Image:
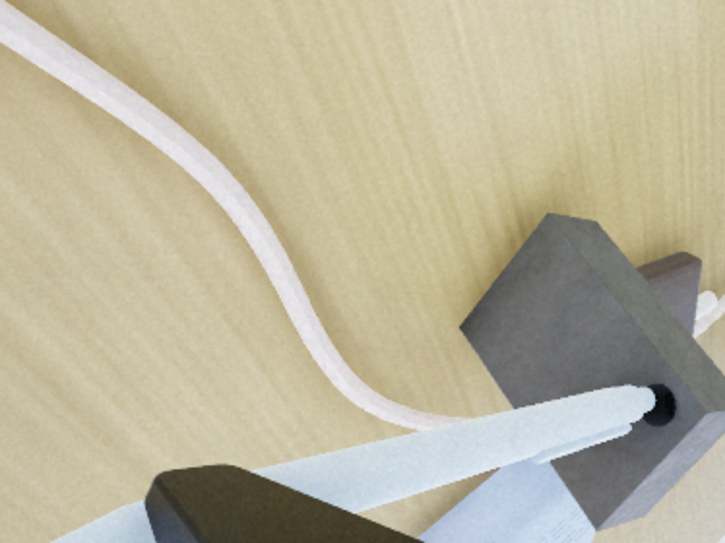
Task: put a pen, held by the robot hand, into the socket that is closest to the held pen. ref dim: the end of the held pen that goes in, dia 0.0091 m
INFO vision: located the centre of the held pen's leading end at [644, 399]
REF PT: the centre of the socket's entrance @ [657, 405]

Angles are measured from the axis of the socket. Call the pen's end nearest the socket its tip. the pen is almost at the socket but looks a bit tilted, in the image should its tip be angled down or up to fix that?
its tip should be angled down.

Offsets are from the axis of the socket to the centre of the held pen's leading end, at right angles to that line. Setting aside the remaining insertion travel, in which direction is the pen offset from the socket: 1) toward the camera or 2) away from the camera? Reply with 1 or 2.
2

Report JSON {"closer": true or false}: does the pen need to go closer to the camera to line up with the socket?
{"closer": true}

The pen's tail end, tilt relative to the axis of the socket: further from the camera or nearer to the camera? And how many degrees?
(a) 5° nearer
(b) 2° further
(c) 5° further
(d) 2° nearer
a

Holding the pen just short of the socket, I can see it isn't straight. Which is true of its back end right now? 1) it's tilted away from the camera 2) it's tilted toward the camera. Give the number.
2
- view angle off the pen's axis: 28°
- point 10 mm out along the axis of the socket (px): [635, 407]
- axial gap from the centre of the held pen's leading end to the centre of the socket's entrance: 1.5 mm
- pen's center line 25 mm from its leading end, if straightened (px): [586, 406]
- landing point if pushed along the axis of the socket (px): [647, 399]
